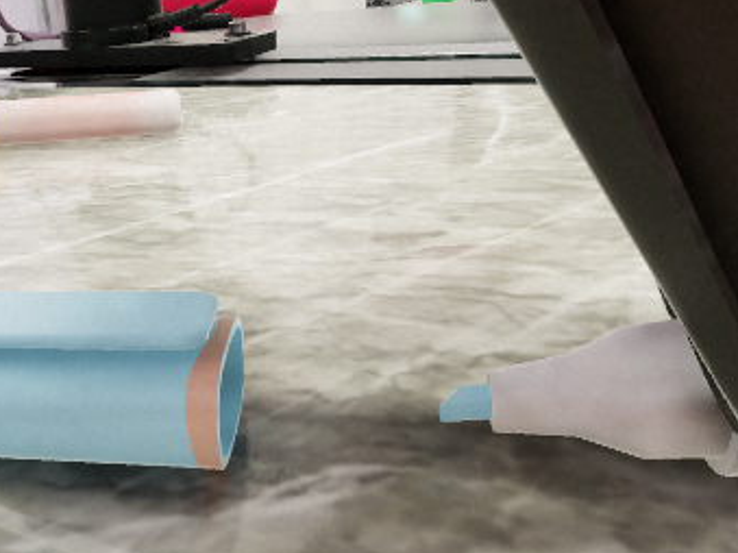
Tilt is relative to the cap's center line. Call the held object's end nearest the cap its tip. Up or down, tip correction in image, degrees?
Up 7°
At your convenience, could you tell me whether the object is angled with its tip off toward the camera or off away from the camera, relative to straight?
Away
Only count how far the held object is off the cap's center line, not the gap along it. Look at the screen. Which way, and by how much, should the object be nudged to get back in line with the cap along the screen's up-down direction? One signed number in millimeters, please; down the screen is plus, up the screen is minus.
-1.6 mm
